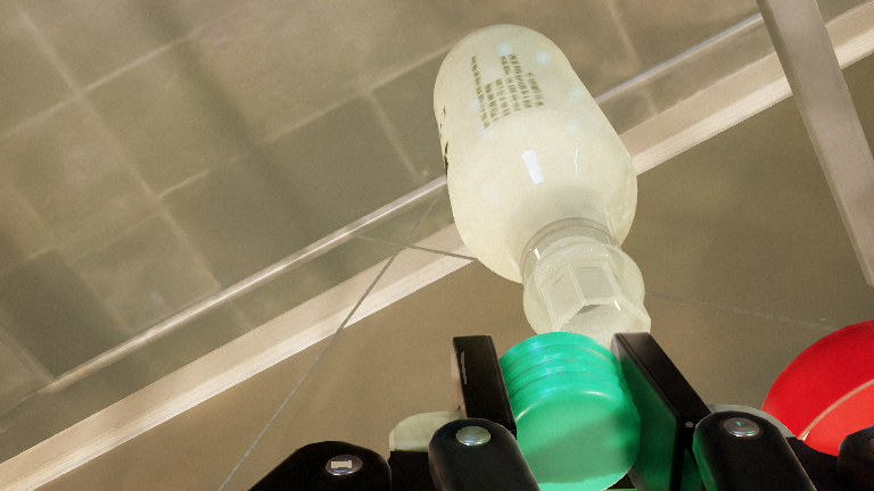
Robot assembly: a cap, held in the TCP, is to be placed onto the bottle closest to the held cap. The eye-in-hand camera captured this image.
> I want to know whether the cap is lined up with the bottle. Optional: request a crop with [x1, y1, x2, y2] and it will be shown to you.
[380, 161, 710, 491]
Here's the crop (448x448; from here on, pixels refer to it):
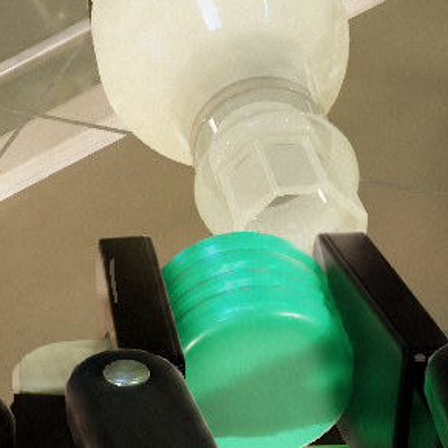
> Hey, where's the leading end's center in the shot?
(235, 304)
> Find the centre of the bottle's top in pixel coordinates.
(299, 243)
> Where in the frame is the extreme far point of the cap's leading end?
(260, 372)
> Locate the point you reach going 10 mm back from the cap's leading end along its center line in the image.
(248, 352)
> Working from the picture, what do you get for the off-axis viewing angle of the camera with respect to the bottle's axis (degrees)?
36°
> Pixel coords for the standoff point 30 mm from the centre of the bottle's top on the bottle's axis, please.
(353, 380)
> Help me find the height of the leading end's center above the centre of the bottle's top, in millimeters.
8 mm
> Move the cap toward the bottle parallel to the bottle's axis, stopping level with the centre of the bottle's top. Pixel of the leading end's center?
(226, 272)
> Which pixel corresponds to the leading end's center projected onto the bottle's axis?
(311, 274)
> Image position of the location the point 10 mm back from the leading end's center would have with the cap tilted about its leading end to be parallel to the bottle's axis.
(248, 350)
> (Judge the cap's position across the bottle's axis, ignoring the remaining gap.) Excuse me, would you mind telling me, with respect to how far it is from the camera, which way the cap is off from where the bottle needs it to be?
Too far from the camera
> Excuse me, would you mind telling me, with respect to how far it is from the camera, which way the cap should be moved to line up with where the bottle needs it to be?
Nearer the camera
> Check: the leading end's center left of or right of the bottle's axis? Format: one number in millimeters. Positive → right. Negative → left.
-11
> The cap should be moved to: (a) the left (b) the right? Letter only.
b
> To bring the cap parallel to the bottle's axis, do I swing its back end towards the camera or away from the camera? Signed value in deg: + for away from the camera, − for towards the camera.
-1
